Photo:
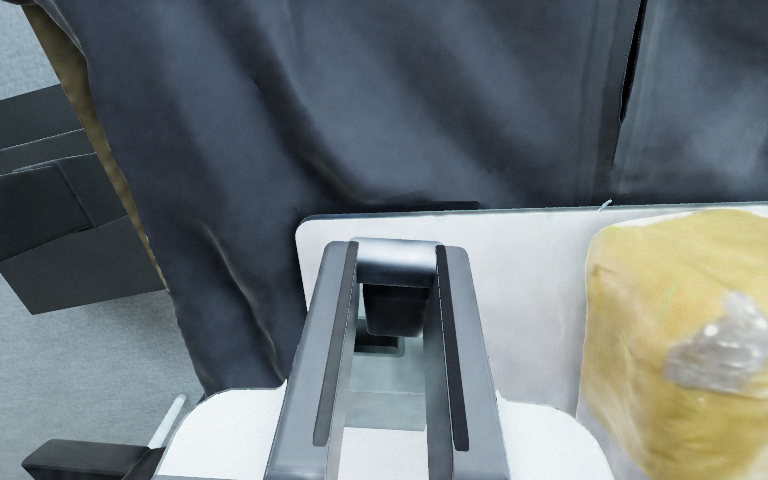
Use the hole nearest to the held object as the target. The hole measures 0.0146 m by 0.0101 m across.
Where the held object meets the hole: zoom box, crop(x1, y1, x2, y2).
crop(270, 190, 530, 450)
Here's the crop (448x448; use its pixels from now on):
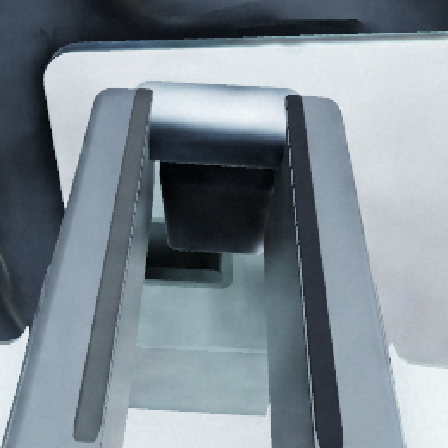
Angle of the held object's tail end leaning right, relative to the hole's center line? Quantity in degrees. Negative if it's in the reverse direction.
0
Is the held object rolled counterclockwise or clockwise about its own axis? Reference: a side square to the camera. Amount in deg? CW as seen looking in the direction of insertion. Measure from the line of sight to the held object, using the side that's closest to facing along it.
Clockwise, 1 degree
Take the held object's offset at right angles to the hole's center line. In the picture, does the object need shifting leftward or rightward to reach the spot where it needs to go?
It needs shifting leftward.
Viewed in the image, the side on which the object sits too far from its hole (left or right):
Right
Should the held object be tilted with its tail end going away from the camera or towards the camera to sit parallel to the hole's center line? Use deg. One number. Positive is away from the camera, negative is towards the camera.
2
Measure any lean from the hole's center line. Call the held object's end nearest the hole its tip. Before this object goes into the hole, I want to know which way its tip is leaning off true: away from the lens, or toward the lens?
Away from the lens
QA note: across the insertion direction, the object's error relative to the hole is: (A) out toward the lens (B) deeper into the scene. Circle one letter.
A
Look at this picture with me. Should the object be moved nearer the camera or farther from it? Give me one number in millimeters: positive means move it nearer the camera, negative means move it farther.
-4.0 mm
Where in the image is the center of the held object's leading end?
(216, 228)
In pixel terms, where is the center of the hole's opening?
(178, 251)
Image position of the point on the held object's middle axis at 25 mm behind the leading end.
(220, 105)
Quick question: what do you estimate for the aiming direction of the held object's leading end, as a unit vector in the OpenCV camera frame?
[0.01, 0.70, 0.71]
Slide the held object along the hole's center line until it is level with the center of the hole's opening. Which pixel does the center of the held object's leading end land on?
(215, 273)
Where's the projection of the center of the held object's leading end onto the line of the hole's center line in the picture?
(175, 204)
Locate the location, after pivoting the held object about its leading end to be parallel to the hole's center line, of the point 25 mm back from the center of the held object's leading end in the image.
(219, 99)
